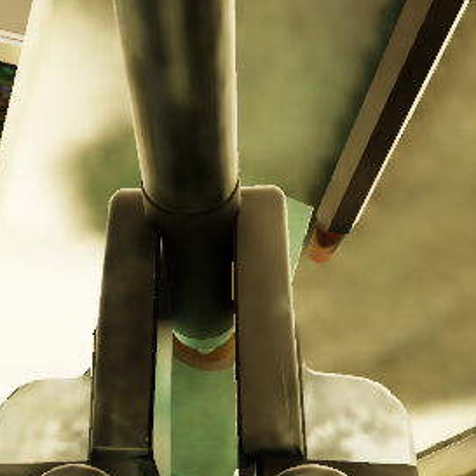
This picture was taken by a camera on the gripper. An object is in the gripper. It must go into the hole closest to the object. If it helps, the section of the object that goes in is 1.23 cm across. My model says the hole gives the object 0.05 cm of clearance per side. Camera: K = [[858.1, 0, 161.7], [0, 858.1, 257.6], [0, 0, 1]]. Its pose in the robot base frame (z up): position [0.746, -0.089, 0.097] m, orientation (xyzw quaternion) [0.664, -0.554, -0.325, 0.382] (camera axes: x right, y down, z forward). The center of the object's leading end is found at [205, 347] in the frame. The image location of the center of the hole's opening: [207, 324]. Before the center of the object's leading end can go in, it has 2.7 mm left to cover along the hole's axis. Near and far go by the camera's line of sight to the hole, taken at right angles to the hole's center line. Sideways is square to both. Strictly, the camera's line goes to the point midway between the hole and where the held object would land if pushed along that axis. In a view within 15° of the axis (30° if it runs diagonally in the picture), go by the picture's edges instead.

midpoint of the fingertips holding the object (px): [197, 227]
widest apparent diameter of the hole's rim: 79 px
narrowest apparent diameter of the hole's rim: 69 px
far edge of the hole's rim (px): [223, 294]
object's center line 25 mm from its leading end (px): [198, 262]
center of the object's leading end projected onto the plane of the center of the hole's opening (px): [202, 353]
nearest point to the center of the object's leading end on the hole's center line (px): [210, 318]
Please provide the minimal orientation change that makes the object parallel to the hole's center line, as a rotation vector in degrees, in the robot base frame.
[0, -4, -15]
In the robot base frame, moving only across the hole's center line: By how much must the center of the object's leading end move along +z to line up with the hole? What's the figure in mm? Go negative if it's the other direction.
-5.4
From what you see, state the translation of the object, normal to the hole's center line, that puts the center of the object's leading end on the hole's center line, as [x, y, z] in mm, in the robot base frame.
[0.0, -0.9, -5.4]
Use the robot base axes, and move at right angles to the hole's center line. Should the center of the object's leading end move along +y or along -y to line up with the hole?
-y
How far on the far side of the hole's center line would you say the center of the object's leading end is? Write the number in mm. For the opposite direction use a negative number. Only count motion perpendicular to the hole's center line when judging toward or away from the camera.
-5.2
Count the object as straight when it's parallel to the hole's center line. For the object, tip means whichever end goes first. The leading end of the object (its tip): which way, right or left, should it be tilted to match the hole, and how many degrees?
Left, 15°
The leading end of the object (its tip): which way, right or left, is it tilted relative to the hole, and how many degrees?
Right, 15°
